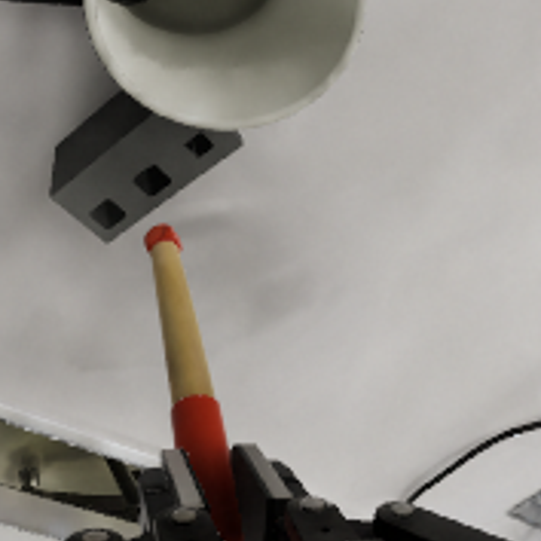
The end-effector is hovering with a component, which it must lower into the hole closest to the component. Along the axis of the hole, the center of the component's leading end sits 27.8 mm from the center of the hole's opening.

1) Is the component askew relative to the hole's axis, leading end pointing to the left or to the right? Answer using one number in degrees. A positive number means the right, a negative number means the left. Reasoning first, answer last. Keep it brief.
Leading end at (161, 233)
50 mm back along its center line: (179, 322)
If it were straight, that would be at (171, 321)
The difference has a component of 7.7 px to the right
At about 2.94 px/mm, that's 7.7 / 2.94 = 2.6 mm
Its tail end leans asin(2.6 / 50) = 3° that way, so its leading end points to the left
Answer: -3
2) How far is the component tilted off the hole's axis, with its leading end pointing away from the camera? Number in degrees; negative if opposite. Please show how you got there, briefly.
Leading end at (161, 233)
50 mm back along its center line: (179, 322)
If it were straight, that would be at (171, 321)
The difference has a component of 1.8 px further from the camera
At about 2.07 px/mm, that's 1.8 / 2.07 = 0.9 mm
Its tail end leans asin(0.9 / 50) = 1° that way, so its leading end points nearer to the camera
Answer: -1
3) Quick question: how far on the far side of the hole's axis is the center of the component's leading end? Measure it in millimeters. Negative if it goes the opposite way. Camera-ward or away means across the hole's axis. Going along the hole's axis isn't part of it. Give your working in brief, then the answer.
Leading end at (161, 233), hole at (152, 180)
Gap along the axis ≈ 27.8 mm
Pushed straight in, it lands at (156, 195)
Its miss has a component of 14.9 px further from the camera
Scale that way ≈ 1.94 px/mm
Offset = 14.9 / 1.94 = 7.7 mm
Answer: 7.7
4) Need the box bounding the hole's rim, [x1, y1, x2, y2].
[130, 162, 173, 198]
